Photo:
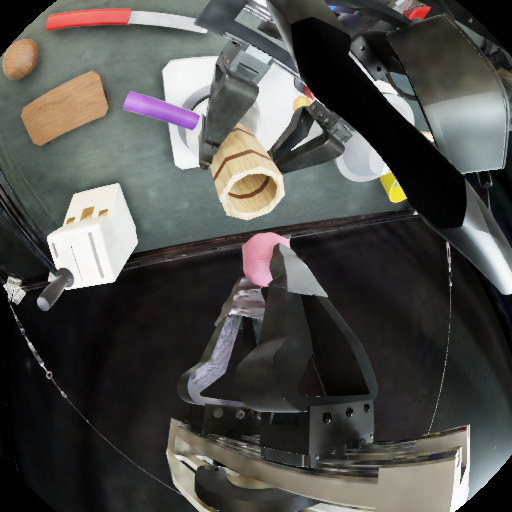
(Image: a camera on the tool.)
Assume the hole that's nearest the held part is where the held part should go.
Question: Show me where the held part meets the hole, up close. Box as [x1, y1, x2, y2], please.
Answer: [170, 150, 360, 340]
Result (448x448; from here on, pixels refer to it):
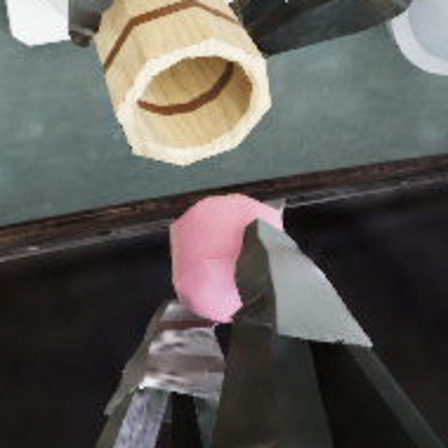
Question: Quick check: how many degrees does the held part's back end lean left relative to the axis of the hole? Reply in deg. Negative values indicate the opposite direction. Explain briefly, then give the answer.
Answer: Leading end at (224, 217)
20 mm back along its center line: (233, 285)
If it were straight, that would be at (250, 282)
The difference has a component of 17.3 px left
At about 4.22 px/mm, that's 17.3 / 4.22 = 4.1 mm
Its back end leans asin(4.1 / 20) = 12° that way, so its leading end points right
So: 12
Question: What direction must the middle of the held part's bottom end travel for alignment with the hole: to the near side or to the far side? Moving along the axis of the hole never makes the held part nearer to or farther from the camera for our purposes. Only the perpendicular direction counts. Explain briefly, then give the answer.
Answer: Leading end at (224, 217), hole at (197, 108)
Gap along the axis ≈ 29.4 mm
Pushed straight in, it lands at (193, 140)
Its miss has a component of 27.7 px to the far side
Scale that way ≈ 2.48 px/mm
Offset = 27.7 / 2.48 = 11.2 mm
So: Near side
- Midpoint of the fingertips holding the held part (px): (234, 266)
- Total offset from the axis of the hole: 12.0 mm
